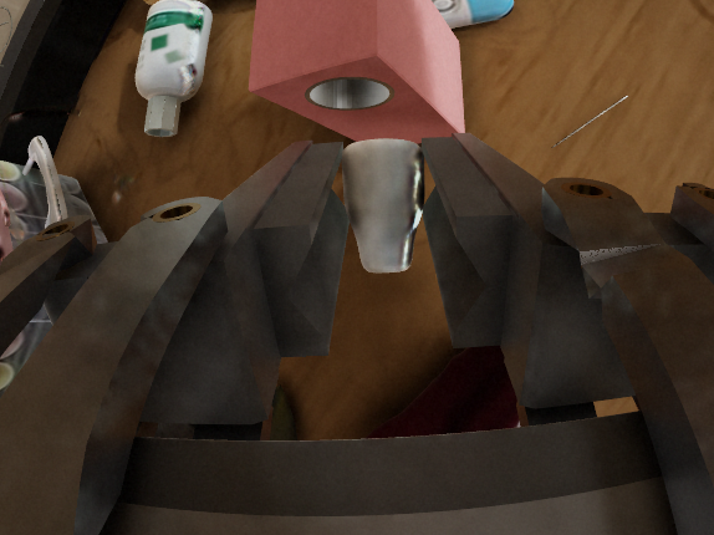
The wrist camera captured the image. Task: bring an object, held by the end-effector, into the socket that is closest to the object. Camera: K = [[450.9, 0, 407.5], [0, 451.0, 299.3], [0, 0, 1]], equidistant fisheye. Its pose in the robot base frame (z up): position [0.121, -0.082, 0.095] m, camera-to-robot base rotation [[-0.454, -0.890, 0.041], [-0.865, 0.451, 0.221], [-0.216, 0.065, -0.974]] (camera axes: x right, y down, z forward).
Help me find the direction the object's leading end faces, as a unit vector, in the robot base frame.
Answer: [0.89, -0.45, 0.04]
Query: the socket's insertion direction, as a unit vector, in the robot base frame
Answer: [0.90, -0.44, 0.00]
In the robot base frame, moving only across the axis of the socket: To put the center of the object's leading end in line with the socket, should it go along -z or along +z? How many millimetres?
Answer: -z, 3.6 mm
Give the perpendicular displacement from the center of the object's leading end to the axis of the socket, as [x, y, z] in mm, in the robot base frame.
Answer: [4.2, 8.6, -3.6]
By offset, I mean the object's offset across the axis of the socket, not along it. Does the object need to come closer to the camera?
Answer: No.
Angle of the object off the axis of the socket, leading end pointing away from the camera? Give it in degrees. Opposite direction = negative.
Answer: -3
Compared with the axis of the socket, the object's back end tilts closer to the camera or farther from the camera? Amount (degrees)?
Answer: farther, 3°
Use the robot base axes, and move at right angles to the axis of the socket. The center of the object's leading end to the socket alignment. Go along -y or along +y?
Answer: +y
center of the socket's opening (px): [349, 94]
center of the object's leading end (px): [382, 146]
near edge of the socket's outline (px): [348, 78]
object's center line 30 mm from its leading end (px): [385, 271]
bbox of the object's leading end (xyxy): [341, 136, 422, 155]
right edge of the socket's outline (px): [389, 94]
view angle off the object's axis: 76°
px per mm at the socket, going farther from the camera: 1.4
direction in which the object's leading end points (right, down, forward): [-0.02, -0.99, -0.10]
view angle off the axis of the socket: 67°
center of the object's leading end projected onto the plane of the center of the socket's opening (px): [381, 84]
